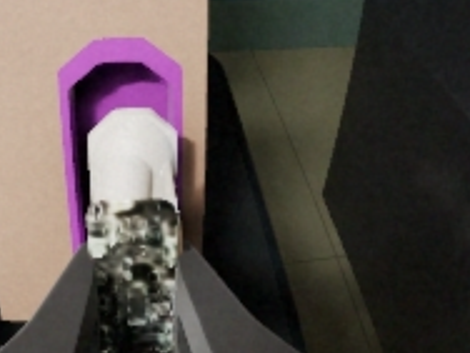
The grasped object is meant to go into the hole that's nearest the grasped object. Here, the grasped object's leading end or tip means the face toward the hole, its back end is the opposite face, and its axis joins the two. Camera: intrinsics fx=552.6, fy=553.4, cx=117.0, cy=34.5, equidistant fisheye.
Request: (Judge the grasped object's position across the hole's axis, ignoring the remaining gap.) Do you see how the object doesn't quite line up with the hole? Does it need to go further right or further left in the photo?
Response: It needs to go further left.
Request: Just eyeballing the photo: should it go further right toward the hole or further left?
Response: It should go further left.
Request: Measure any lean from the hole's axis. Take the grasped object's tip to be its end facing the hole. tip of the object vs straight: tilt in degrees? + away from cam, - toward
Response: -5°
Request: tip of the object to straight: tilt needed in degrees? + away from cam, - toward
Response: +5°
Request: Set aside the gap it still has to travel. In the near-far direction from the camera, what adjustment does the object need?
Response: Move it nearer the camera.
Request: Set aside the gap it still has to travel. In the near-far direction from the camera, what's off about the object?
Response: It's too far from the camera.
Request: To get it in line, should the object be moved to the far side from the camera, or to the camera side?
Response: To the camera side, 3.3 mm.
